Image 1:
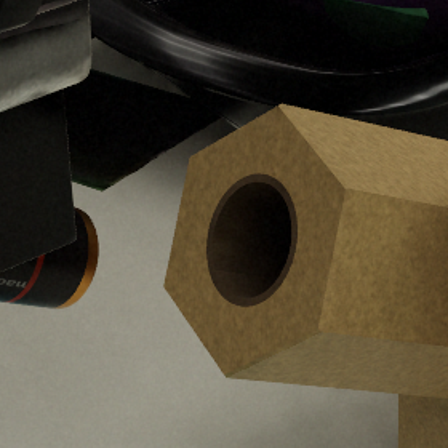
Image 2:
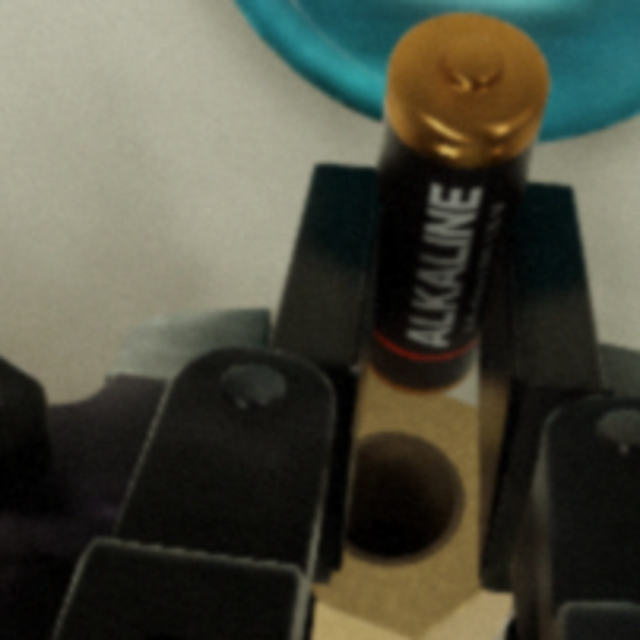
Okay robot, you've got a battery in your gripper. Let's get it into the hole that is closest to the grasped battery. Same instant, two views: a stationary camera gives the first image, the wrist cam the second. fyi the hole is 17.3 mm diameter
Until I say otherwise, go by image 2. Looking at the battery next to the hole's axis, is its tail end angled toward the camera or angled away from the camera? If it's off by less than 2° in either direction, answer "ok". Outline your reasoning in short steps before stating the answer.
Leading end at [420, 344]
50 mm back along its center line: [471, 58]
If it were straight, that would be at [467, 53]
The difference has a component of 3.6 px toward the camera
At about 8.65 px/mm, that's 3.6 / 8.65 = 0.4 mm
Its tail end leans asin(0.4 / 50) = 0° that way
Answer: ok
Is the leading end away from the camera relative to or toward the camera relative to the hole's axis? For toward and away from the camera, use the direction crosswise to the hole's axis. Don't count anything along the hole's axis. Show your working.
Image 2: leading end at [420, 344], hole at [391, 497]
Image 1: leading end at [69, 258], hole at [251, 239]
Let g be the gap along the axis, d the offset away from image 2's camera, and s the offset to the right in image 2
s ≈ 0.4 mm
In image 2 it looks 18.1 mm out along the axis: 0.39 g + 0.92 d = 18.1
In image 1 it looks 24.2 mm out along the axis: 0.74 g + 0.22 d + 0.63 s = 24.2
Solving: g = 30.3 mm, d = 6.8 mm
Answer: away
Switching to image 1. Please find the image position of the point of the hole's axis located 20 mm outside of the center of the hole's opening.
[146, 223]
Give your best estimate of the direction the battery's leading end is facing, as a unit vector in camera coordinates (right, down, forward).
[0.68, 0.19, 0.71]
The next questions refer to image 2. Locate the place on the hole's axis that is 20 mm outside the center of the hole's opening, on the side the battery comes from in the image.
[401, 434]
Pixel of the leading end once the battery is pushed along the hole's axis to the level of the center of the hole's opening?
[402, 452]
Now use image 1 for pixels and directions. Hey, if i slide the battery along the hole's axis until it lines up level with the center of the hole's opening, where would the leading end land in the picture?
[231, 280]
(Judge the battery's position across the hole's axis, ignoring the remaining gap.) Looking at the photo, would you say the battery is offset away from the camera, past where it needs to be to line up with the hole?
Yes
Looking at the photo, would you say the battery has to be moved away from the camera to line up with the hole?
No
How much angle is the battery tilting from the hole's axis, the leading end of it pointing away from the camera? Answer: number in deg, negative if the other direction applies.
0
